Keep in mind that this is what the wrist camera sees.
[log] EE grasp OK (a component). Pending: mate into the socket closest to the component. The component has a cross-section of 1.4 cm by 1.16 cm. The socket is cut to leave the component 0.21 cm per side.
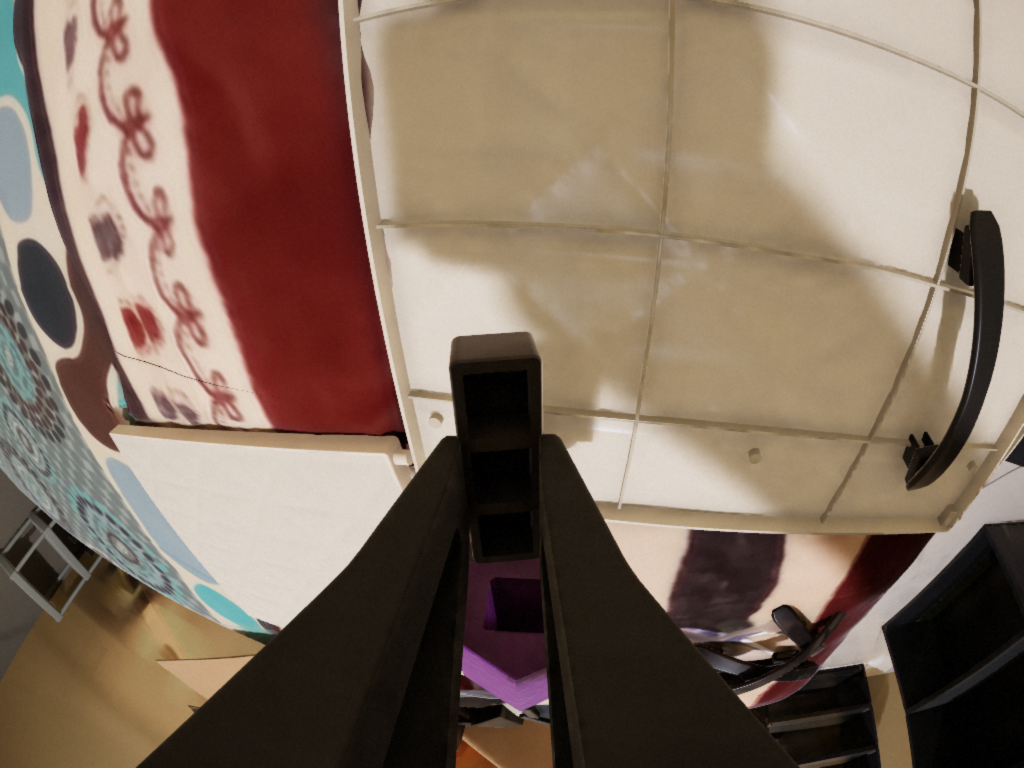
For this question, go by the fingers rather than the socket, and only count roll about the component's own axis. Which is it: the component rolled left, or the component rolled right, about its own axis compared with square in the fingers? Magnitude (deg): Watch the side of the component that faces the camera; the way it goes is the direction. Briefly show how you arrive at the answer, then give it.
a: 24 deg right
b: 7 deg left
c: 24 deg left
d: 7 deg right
Across its leading end, its midline runs from [472, 544] to [539, 538]
Square in the fingers, that would run from [473, 542] to [539, 541]
So it's rolled about 7° right
Answer: d
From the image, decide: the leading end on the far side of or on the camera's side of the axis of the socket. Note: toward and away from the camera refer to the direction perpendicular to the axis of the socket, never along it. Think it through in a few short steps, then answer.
Leading end at [506, 542], socket at [522, 604]
Gap along the axis ≈ 25.7 mm
Pushed straight in, it lands at [512, 598]
Its miss has a component of 6.5 px away from the camera
Scale that way ≈ 3.38 px/mm
Offset = 6.5 / 3.38 = 1.9 mm
Answer: far side
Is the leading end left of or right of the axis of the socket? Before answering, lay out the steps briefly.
Leading end at [506, 542], socket at [522, 604]
Gap along the axis ≈ 25.7 mm
Pushed straight in, it lands at [512, 598]
Its miss has a component of 9.7 px left
Scale that way ≈ 3.98 px/mm
Offset = 9.7 / 3.98 = 2.4 mm
Answer: left
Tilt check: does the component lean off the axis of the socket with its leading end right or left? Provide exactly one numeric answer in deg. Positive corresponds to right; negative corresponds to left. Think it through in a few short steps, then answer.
Leading end at [506, 542]
30 mm back along its center line: [498, 420]
If it were straight, that would be at [495, 435]
The difference has a component of 3.6 px right
At about 5.97 px/mm, that's 3.6 / 5.97 = 0.6 mm
Its tail end leans asin(0.6 / 30) = 1° that way, so its leading end points left
Answer: -1
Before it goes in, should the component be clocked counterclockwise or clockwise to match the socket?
clockwise
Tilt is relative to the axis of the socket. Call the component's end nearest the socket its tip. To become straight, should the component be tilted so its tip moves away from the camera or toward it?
It should be tilted so its tip moves away from the camera.
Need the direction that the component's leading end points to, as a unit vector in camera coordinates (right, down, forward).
[0.04, 0.90, 0.44]
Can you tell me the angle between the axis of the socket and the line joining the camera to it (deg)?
27 deg
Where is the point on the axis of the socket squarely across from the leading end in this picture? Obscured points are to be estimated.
[518, 548]
